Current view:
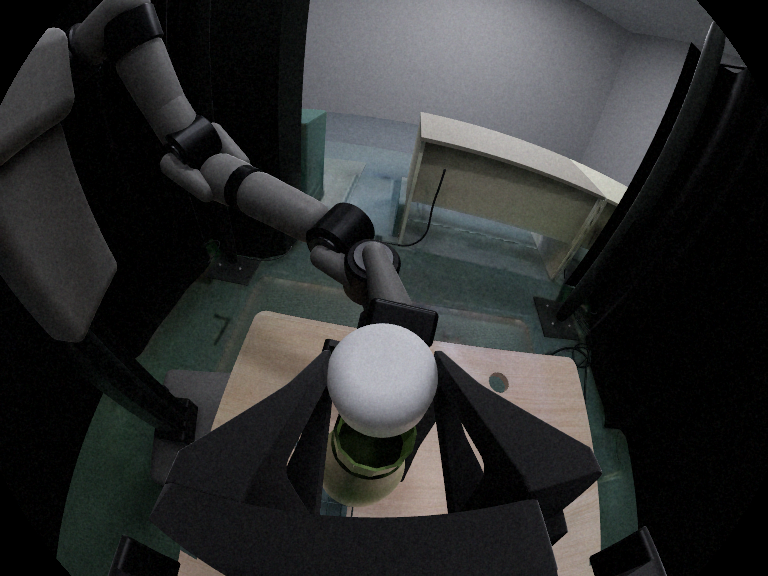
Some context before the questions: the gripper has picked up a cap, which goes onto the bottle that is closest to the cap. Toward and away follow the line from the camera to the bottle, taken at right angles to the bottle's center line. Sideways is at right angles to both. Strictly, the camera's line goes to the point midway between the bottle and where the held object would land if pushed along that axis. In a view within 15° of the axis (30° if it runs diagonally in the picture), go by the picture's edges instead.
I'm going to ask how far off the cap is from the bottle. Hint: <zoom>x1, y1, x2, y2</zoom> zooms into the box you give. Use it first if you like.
<zoom>290, 260, 500, 470</zoom>
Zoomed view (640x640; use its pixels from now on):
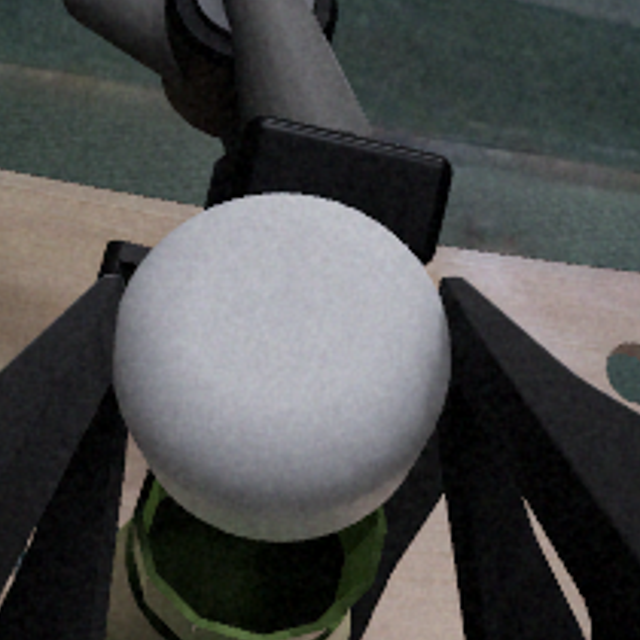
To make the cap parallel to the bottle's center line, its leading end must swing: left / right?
left
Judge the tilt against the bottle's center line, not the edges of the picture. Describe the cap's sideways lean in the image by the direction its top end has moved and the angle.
Left, 5.0°
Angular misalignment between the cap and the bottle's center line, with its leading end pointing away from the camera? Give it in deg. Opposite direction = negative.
+6.6
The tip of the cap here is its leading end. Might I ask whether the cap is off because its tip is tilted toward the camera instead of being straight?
No
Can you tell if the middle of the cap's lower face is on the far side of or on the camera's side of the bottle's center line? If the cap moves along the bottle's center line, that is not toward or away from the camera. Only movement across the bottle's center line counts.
far side
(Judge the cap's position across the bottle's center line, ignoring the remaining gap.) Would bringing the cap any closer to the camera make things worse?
No
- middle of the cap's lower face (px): (280, 396)
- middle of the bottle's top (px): (262, 521)
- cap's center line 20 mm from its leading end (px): (283, 348)
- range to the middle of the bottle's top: 13.5 cm
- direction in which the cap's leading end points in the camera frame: [-0.02, 0.61, 0.79]
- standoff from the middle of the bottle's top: 8.8 mm
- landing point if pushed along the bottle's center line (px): (272, 417)
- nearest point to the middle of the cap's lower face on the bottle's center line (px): (270, 506)
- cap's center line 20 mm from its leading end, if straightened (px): (302, 338)
